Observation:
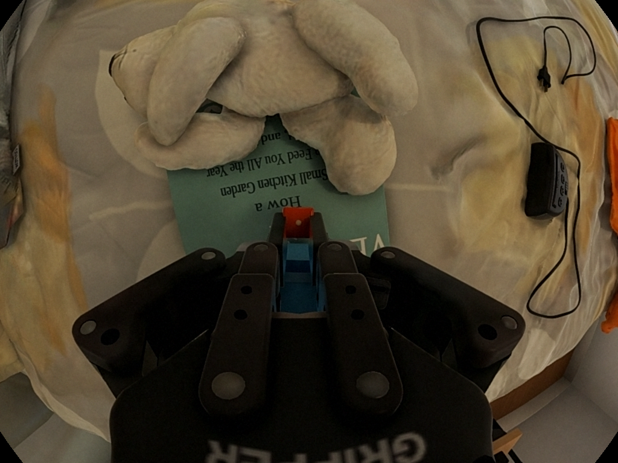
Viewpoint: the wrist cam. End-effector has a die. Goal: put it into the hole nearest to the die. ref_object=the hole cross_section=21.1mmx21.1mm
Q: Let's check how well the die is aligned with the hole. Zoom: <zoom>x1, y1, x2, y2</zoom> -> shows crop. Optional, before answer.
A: <zoom>240, 200, 340, 300</zoom>
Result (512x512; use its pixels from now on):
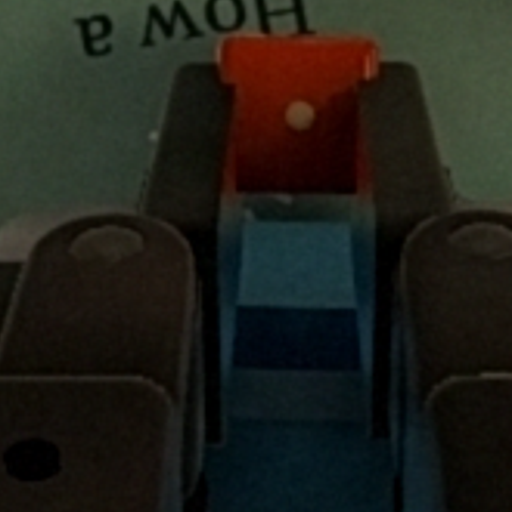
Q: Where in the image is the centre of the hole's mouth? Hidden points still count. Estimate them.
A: (292, 336)
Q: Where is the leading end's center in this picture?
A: (292, 189)
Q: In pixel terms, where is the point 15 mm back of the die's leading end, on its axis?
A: (294, 42)
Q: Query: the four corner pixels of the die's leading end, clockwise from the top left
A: (215, 182), (356, 184), (377, 196), (218, 195)
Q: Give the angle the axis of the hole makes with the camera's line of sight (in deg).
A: 71.8 degrees
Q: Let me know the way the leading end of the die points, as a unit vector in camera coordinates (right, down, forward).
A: [-0.02, 1.00, 0.06]
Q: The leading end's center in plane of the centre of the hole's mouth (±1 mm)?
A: No
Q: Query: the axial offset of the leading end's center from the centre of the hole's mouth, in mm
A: 16 mm
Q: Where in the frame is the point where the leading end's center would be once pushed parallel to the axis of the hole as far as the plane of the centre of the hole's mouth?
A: (289, 336)
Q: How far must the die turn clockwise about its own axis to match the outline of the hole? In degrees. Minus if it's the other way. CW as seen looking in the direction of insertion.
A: 6.5
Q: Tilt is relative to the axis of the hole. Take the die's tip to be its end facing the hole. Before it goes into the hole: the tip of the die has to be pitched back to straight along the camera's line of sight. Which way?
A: Away from the lens
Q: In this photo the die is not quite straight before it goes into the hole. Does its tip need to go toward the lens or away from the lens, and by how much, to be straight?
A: Away from the lens, 7.0°
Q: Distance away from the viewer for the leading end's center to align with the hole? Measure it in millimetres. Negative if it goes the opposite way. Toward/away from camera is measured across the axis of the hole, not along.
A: 0
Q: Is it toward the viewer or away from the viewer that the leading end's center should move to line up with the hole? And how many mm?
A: 0 mm
